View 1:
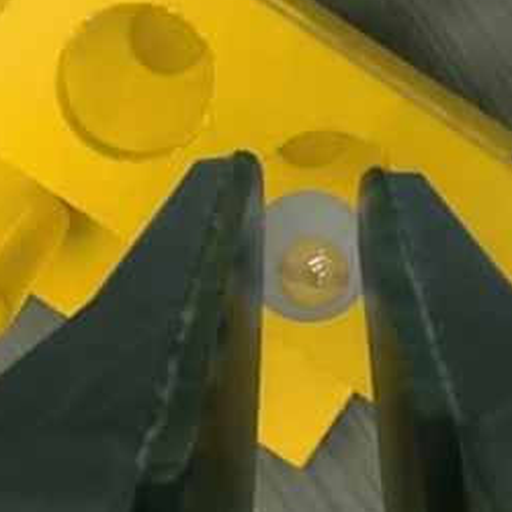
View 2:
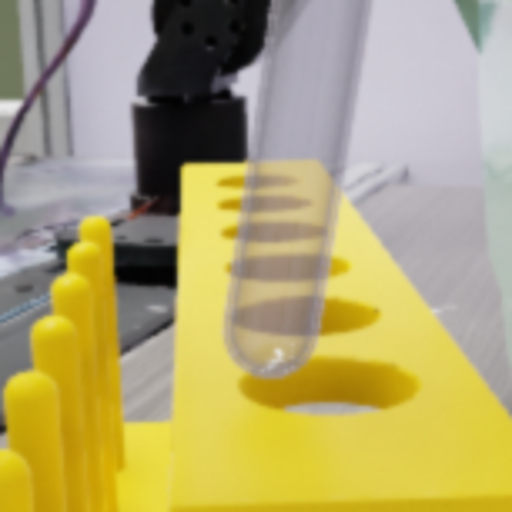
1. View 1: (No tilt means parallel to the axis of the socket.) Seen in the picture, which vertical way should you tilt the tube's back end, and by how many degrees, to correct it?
Down, 15°
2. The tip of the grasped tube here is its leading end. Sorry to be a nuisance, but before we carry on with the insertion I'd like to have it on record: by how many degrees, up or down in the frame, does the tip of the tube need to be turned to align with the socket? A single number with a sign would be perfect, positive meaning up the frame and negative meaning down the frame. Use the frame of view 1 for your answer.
+15°
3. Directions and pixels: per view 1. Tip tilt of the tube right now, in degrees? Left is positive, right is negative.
-2°
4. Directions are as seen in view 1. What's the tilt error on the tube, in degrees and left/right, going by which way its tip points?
2° right
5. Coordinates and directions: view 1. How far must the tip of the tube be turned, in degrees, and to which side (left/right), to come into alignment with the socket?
2 degrees, left
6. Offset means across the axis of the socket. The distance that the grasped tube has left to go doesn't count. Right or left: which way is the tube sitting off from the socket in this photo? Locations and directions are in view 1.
left
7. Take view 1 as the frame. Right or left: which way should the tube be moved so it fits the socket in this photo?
right
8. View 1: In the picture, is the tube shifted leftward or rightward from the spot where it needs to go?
It's shifted leftward.
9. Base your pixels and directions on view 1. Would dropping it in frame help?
No
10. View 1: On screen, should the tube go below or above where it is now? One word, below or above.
above
